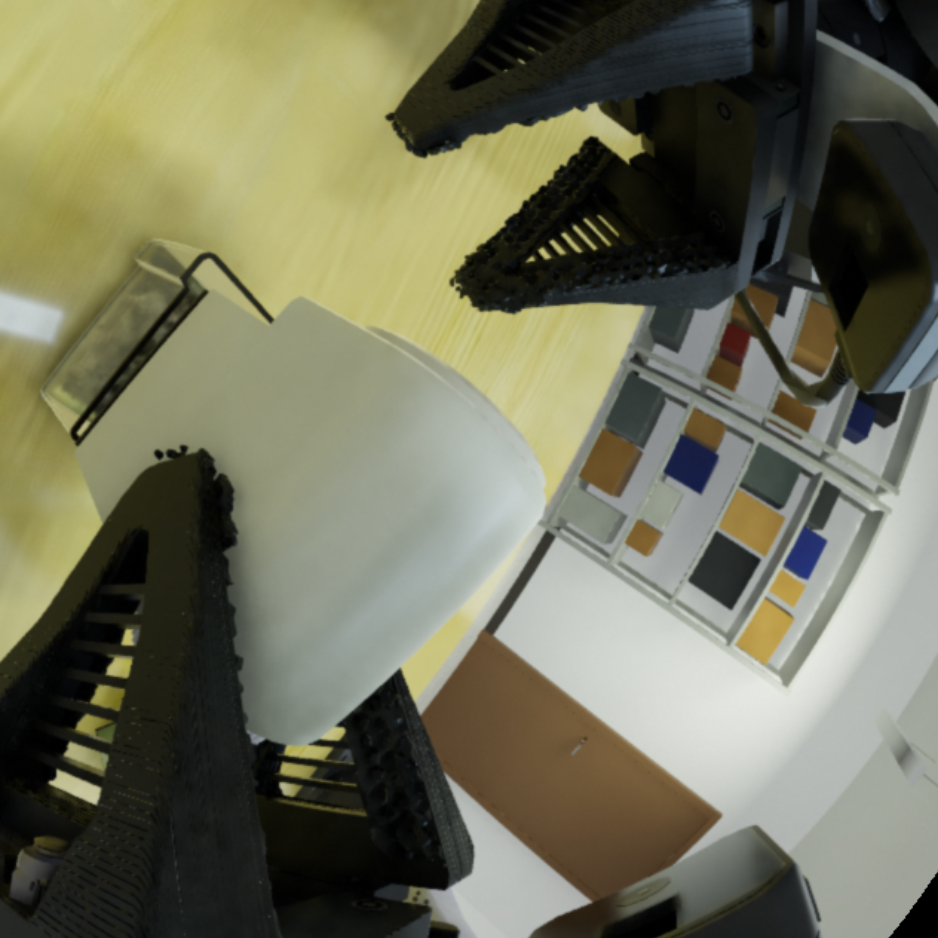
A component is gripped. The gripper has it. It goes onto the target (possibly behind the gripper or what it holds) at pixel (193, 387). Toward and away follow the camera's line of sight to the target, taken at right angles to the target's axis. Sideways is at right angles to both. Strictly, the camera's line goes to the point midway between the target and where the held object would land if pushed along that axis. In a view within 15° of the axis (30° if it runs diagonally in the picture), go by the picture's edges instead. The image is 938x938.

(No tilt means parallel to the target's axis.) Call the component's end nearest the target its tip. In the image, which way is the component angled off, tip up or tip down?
Tip up
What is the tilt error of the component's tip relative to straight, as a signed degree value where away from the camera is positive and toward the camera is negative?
+6°
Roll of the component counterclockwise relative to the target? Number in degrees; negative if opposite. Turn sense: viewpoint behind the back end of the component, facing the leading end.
+1
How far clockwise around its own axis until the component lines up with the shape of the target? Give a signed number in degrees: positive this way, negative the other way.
+1
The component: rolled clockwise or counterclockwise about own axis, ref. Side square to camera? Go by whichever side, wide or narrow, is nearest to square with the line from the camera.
Counterclockwise
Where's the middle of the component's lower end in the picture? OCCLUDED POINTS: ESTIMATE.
[206, 418]
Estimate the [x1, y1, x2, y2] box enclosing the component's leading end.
[71, 285, 322, 525]
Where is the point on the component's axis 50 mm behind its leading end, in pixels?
[311, 540]
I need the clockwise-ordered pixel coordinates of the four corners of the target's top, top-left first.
[210, 245], [305, 352], [182, 504], [58, 432]
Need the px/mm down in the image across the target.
3.9
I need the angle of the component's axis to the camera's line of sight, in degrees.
36°
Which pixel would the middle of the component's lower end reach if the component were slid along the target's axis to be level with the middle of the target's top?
[189, 404]
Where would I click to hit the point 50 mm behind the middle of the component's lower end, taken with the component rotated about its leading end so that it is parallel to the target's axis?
[340, 530]
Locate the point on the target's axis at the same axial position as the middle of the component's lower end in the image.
[211, 401]
